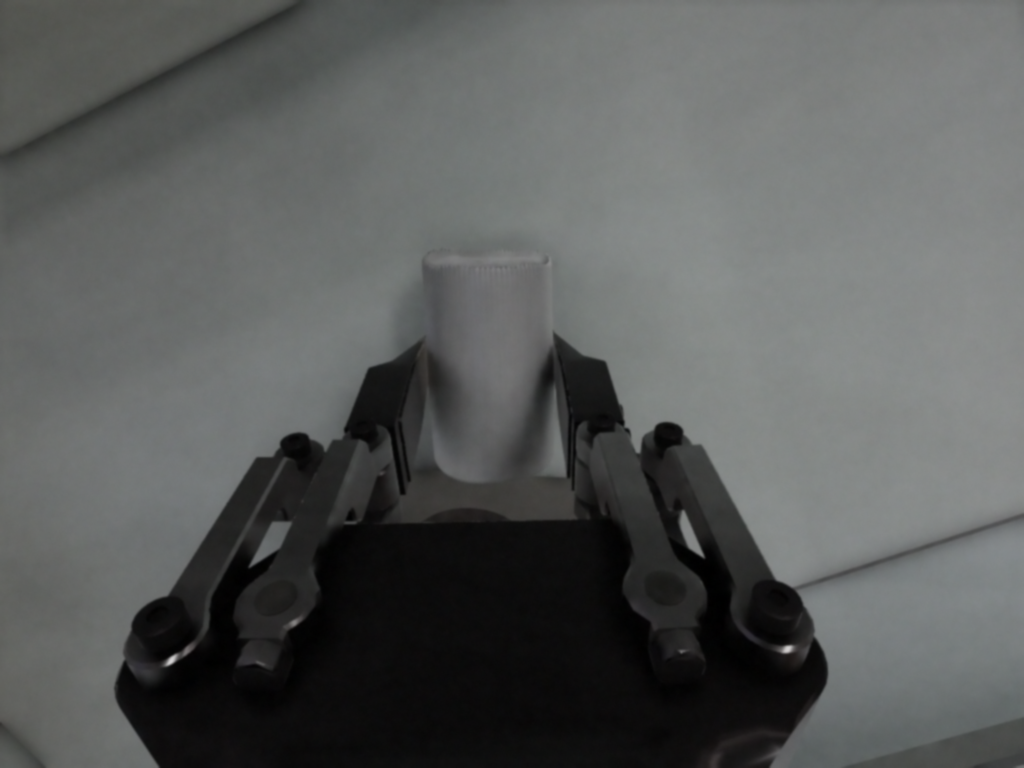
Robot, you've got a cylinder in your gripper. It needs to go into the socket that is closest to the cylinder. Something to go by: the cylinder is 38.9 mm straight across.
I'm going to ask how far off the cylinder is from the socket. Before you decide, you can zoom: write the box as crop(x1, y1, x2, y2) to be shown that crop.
crop(150, 188, 730, 768)
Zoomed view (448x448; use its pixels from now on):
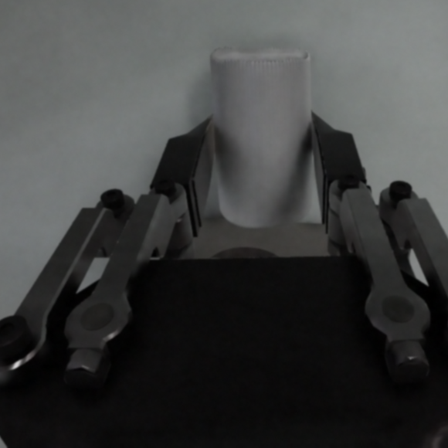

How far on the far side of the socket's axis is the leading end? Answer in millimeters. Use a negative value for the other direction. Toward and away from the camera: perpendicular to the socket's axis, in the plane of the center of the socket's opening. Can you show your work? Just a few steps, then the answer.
Leading end at x=265, y=208, socket at x=246, y=273
Gap along the axis ≈ 30.8 mm
Pushed straight in, it lands at x=261, y=270
Its miss has a component of 3.4 px away from the camera
Scale that way ≈ 1.42 px/mm
Offset = 3.4 / 1.42 = 2.4 mm
Final answer: 2.4

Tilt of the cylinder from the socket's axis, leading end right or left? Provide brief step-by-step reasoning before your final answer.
Leading end at x=265, y=208
50 mm back along its center line: x=261, y=87
If it were straight, that would be at x=274, y=88
The difference has a component of 14.0 px left
At about 2.69 px/mm, that's 14.0 / 2.69 = 5.2 mm
Its back end leans asin(5.2 / 50) = 6° that way, so its leading end points right
Final answer: Right

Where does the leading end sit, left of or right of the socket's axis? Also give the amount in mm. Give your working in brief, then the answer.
Leading end at x=265, y=208, socket at x=246, y=273
Gap along the axis ≈ 30.8 mm
Pushed straight in, it lands at x=261, y=270
Its miss has a component of 14.4 px right
Scale that way ≈ 2.31 px/mm
Offset = 14.4 / 2.31 = 6.2 mm
Final answer: Right, 6.2 mm
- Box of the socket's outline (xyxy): [201, 247, 291, 304]
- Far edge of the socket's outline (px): x=249, y=247
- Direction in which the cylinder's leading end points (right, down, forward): [0.03, 0.94, 0.34]
